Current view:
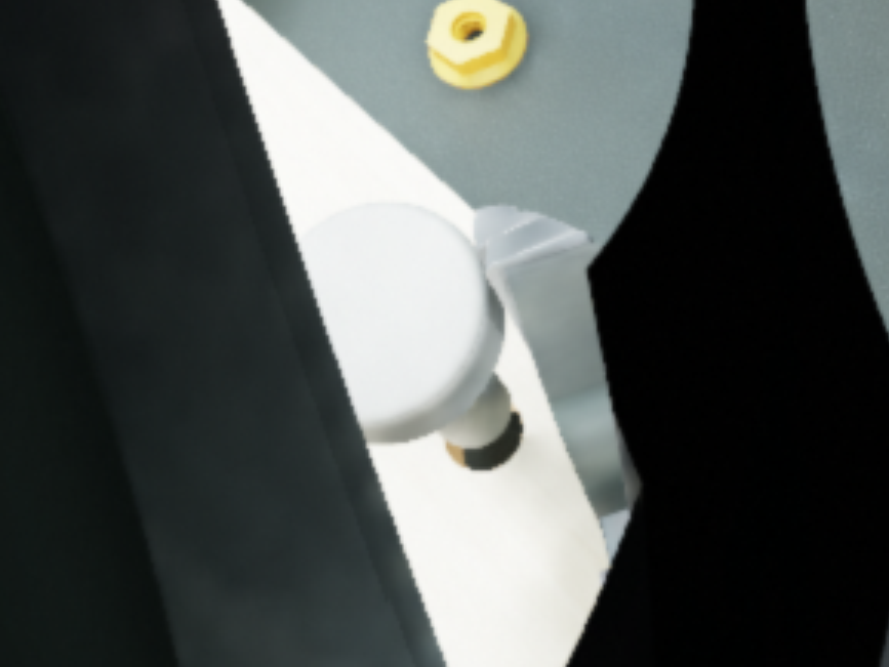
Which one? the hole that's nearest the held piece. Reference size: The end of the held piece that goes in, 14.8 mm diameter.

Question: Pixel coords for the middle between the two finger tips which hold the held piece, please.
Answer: (375, 273)

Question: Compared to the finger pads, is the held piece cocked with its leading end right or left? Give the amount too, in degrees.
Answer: 1.7° right

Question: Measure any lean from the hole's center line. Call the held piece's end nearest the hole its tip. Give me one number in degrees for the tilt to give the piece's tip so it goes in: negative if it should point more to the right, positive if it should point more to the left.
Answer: -1.7°

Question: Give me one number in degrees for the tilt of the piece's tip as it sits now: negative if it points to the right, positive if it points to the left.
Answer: +1.7°

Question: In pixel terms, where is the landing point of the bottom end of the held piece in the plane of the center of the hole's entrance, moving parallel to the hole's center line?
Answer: (496, 431)

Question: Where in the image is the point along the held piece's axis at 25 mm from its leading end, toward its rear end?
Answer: (432, 370)

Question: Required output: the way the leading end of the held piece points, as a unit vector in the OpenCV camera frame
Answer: [0.30, 0.45, 0.84]

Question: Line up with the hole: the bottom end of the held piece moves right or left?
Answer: left

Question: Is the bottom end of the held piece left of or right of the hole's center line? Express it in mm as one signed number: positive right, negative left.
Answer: 3

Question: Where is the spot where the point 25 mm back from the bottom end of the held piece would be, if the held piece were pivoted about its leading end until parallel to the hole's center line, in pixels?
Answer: (427, 366)

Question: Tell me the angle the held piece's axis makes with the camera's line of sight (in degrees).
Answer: 21.2

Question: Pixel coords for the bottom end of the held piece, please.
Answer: (473, 409)

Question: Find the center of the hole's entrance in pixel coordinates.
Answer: (482, 431)

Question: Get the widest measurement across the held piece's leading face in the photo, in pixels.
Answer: 81

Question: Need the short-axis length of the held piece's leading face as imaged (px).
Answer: 75

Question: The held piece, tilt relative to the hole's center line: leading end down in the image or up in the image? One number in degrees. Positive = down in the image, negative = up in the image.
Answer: -1.5

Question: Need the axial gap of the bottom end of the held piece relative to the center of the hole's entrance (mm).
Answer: 15
